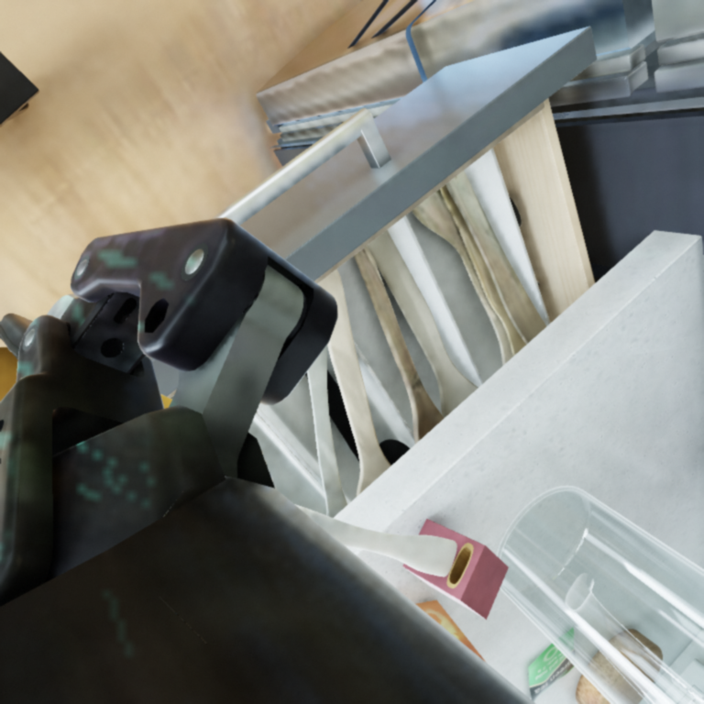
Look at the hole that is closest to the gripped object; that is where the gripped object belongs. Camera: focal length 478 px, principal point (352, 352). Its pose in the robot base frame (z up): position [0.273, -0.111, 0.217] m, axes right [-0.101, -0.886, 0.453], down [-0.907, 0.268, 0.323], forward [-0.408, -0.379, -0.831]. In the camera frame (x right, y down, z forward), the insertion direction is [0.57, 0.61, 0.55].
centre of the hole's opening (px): (460, 565)
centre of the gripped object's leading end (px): (450, 559)
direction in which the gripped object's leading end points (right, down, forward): [0.65, 0.39, 0.65]
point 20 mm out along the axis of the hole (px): (445, 553)
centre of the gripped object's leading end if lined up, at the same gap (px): (455, 560)
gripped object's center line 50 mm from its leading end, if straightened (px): (410, 525)
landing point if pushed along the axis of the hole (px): (456, 563)
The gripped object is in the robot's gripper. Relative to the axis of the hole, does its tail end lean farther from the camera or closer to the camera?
closer
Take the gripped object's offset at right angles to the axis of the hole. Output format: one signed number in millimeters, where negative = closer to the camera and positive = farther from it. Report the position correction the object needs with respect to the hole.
-3
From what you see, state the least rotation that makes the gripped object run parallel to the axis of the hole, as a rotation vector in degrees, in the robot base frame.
[-4, 6, -13]
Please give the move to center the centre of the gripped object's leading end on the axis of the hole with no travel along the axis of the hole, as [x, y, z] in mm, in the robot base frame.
[0.6, -0.9, 2.9]
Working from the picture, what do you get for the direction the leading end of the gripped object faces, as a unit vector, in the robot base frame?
[-0.69, -0.71, -0.12]
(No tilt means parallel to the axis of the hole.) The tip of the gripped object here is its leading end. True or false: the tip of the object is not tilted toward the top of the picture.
False
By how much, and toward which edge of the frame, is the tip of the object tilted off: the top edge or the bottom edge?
14° toward the top edge
